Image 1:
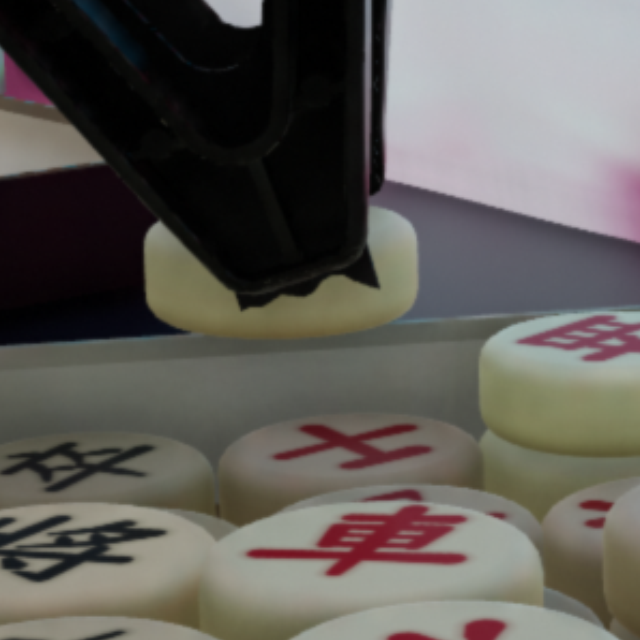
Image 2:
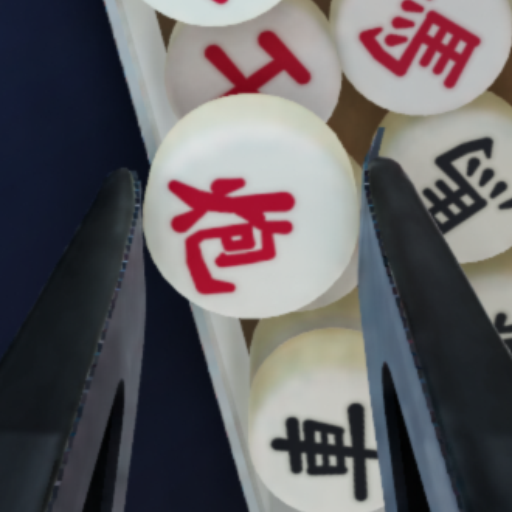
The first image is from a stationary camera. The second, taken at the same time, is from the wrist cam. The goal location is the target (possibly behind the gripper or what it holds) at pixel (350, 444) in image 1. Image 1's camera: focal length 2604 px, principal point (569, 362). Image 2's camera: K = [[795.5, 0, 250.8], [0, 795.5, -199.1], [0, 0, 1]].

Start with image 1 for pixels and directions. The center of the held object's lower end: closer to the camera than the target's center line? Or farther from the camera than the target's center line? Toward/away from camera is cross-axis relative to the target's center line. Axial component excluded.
farther

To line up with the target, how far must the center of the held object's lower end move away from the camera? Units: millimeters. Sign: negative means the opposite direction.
-1

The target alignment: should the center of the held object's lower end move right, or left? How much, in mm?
right, 6 mm

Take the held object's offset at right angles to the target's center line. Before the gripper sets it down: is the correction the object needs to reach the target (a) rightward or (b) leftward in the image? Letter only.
a
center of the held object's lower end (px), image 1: (283, 311)
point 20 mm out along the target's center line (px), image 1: (343, 247)
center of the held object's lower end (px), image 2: (251, 181)
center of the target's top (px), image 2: (252, 83)
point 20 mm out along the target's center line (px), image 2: (252, 169)
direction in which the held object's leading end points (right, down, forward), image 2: [0.01, -0.16, 0.99]
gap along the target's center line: 14 mm
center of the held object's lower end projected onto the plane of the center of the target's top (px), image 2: (251, 122)
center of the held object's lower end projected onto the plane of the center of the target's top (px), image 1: (289, 443)
